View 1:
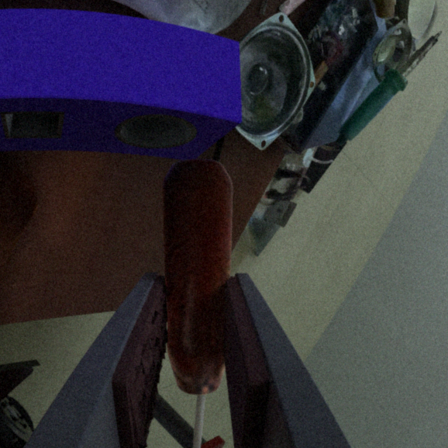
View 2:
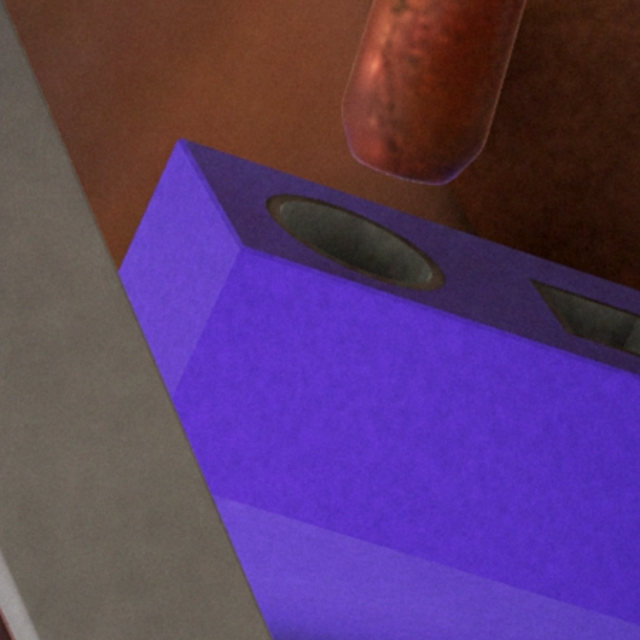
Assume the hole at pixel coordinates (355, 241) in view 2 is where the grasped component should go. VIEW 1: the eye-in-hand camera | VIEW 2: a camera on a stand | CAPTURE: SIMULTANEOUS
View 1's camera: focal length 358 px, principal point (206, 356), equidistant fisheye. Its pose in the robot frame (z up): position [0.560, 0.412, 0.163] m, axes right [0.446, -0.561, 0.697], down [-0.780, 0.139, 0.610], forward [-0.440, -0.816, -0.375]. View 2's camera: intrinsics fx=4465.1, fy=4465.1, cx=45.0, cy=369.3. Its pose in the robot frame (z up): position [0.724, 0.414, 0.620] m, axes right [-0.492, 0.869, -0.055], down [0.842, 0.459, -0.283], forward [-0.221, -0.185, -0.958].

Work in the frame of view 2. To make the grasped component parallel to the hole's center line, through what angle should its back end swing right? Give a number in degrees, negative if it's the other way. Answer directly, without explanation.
+8
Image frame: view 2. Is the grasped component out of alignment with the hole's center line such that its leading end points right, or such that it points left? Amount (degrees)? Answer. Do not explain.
8 degrees right
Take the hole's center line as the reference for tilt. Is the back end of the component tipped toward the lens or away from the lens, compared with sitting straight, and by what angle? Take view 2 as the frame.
Away from the lens, 9°
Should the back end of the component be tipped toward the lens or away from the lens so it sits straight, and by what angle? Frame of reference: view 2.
Toward the lens, 9°
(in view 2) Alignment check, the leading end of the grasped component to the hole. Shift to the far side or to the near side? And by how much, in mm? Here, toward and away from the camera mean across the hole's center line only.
19.0 mm to the far side
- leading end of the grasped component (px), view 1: (197, 161)
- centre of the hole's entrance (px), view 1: (155, 133)
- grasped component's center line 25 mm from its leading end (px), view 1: (196, 254)
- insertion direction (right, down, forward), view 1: [0.00, -0.99, -0.17]
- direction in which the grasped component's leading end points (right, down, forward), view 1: [0.02, -0.93, -0.36]
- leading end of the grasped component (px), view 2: (398, 173)
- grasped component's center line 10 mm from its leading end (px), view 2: (421, 95)
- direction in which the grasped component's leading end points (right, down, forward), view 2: [-0.28, 0.94, 0.18]
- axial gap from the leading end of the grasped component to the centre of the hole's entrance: 15.6 mm
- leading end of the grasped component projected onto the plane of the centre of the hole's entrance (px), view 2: (346, 283)
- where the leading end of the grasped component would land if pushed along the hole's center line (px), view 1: (198, 110)
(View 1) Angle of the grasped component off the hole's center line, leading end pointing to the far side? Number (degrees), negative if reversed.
-12
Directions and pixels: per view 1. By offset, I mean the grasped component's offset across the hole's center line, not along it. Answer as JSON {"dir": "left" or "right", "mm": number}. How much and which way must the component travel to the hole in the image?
{"dir": "left", "mm": 11.9}
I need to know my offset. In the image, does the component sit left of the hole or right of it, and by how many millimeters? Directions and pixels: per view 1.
Right of it, 11.9 mm
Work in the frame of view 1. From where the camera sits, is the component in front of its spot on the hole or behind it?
in front
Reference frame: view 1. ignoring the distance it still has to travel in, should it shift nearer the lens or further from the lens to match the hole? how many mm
further from the lens, 14.8 mm
